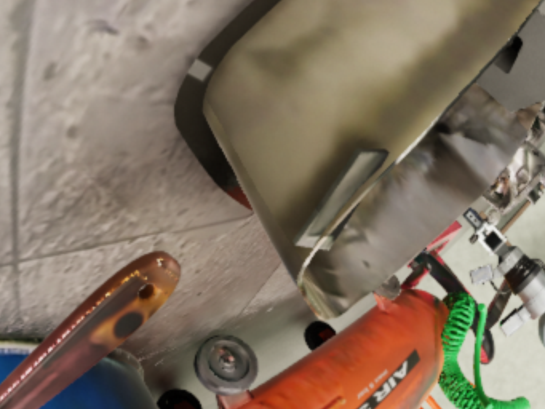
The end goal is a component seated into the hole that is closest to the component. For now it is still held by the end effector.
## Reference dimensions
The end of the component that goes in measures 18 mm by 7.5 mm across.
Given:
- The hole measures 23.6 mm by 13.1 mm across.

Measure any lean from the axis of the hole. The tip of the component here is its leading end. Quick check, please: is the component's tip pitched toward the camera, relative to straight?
No
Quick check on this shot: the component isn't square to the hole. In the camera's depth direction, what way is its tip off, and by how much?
Away from the camera, 4°
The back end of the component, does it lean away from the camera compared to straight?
No
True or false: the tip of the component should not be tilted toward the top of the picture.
True
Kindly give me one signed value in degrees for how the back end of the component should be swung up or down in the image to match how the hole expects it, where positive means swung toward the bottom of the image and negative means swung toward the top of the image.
-11°
